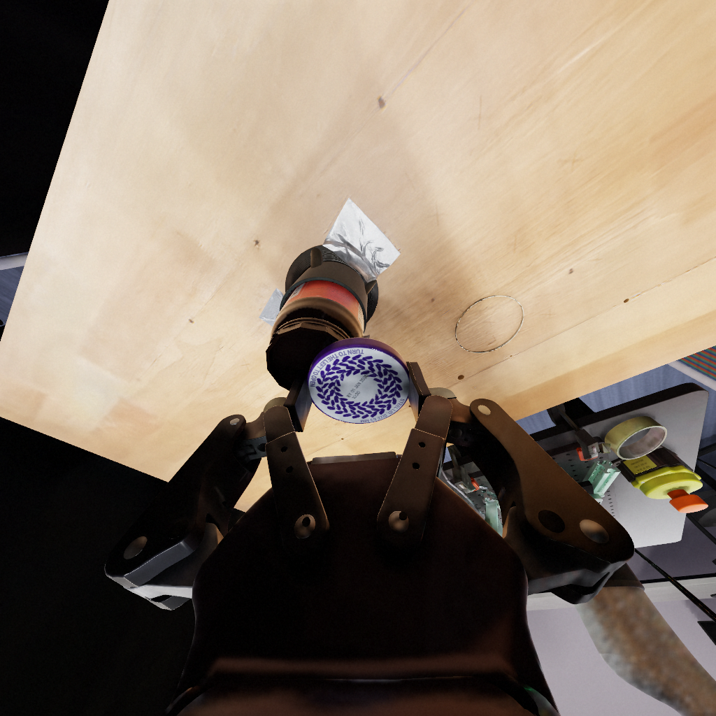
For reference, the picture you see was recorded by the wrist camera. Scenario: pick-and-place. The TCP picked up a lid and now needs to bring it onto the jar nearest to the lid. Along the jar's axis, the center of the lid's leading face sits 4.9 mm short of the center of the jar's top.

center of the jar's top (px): (310, 367)
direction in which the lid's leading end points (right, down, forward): [0.01, -0.57, 0.82]
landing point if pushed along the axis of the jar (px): (359, 375)
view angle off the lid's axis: 40.3°
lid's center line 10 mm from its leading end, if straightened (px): (358, 390)
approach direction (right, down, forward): [0.01, -0.59, 0.81]
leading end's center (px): (358, 379)
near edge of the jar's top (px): (313, 328)
